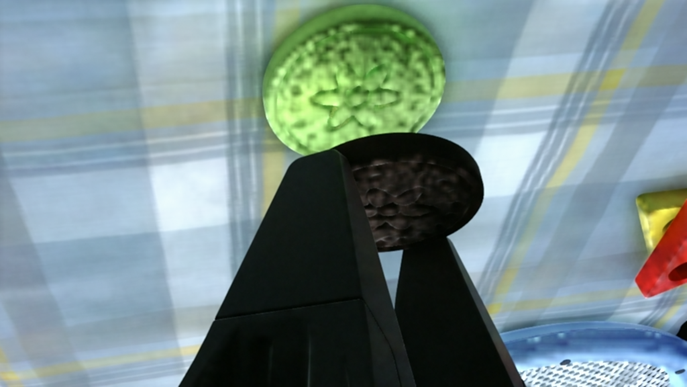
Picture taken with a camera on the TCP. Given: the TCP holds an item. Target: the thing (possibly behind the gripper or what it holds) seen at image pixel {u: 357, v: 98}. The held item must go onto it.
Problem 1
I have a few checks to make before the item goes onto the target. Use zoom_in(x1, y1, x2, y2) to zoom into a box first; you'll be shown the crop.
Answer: zoom_in(110, 10, 470, 370)
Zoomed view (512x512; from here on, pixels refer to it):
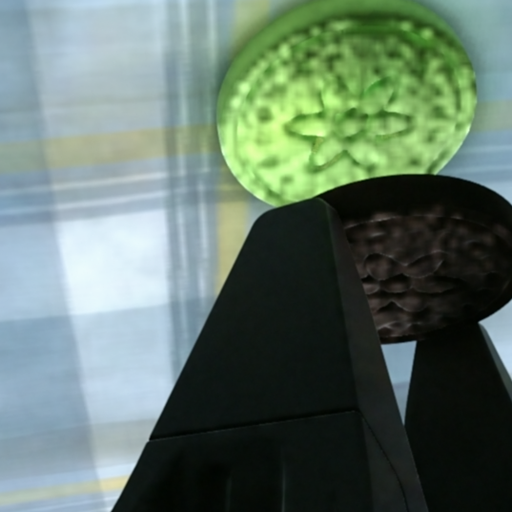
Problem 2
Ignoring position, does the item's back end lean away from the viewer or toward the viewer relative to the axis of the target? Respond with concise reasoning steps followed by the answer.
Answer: Leading end at x=392, y=251
10 mm back along its center line: x=403, y=309
If it were straight, that would be at x=409, y=301
The difference has a component of 7.6 px away from the viewer
At about 4.13 px/mm, that's 7.6 / 4.13 = 1.8 mm
Its back end leans asin(1.8 / 10) = 10° that way, so its leading end points toward the viewer
Answer: Away
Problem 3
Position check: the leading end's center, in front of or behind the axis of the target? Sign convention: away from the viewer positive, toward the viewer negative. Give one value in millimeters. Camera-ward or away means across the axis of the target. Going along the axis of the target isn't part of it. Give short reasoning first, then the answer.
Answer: Leading end at x=392, y=251, target at x=351, y=126
Gap along the axis ≈ 25.8 mm
Pushed straight on, it lands at x=356, y=141
Its miss has a component of 16.7 px away from the viewer
Scale that way ≈ 4.43 px/mm
Offset = 16.7 / 4.43 = 3.8 mm
Answer: 3.8
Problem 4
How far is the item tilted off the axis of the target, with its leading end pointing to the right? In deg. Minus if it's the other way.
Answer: 7
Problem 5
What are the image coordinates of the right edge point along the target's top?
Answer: x=477, y=83
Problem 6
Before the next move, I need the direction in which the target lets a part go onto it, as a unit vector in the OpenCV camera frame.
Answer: [-0.20, -0.73, 0.66]
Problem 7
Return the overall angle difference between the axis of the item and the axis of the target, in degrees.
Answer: 13°
